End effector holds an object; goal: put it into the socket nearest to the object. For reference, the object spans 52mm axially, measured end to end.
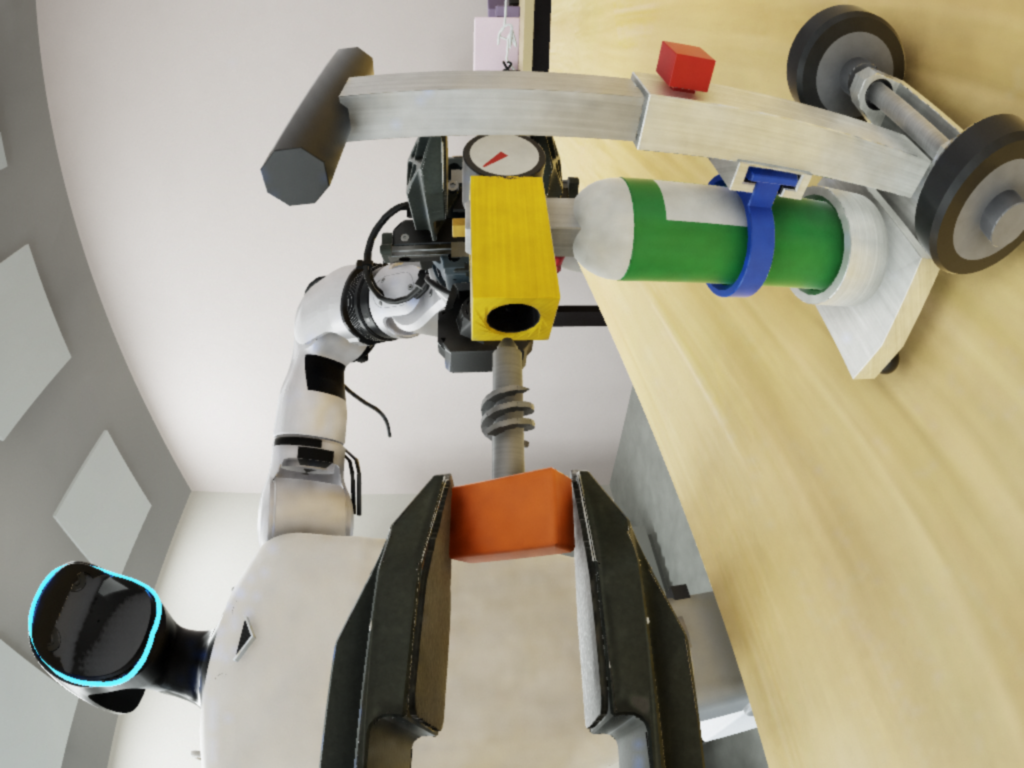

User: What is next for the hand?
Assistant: Tilt the object's tail end 3.5 degrees to the right and 3.9 degrees further from the camera, pivoting on its leading end. Move the object 4 mm nearer to the camera. Then push it straight in.
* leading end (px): (507, 339)
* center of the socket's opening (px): (513, 320)
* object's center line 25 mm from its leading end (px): (507, 434)
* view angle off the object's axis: 55.9 degrees
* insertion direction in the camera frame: [-0.08, -0.90, 0.43]
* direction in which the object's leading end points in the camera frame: [-0.01, -0.87, 0.49]
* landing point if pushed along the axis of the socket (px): (506, 328)
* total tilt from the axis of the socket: 5.3 degrees
